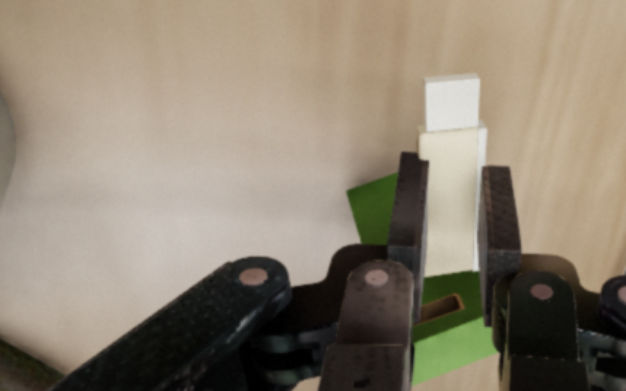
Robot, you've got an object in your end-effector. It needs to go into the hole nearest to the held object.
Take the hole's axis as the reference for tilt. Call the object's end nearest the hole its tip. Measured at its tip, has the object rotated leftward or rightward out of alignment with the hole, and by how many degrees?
Leftward, 13.4°

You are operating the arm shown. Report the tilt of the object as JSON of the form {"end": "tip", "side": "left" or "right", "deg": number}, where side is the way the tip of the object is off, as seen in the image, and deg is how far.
{"end": "tip", "side": "left", "deg": 13.4}

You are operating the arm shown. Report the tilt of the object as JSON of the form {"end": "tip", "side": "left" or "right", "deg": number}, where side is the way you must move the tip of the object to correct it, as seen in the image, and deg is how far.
{"end": "tip", "side": "right", "deg": 13.4}

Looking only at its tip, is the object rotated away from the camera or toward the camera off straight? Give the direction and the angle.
Toward the camera, 2.0°

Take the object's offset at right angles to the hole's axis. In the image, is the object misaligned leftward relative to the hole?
No

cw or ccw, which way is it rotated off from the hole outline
cw

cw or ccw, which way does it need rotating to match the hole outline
ccw

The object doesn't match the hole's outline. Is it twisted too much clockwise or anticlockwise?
clockwise

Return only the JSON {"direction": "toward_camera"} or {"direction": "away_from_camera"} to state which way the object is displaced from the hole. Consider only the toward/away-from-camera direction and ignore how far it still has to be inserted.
{"direction": "toward_camera"}

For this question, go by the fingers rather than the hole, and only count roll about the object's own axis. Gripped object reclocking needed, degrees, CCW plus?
-14.4°
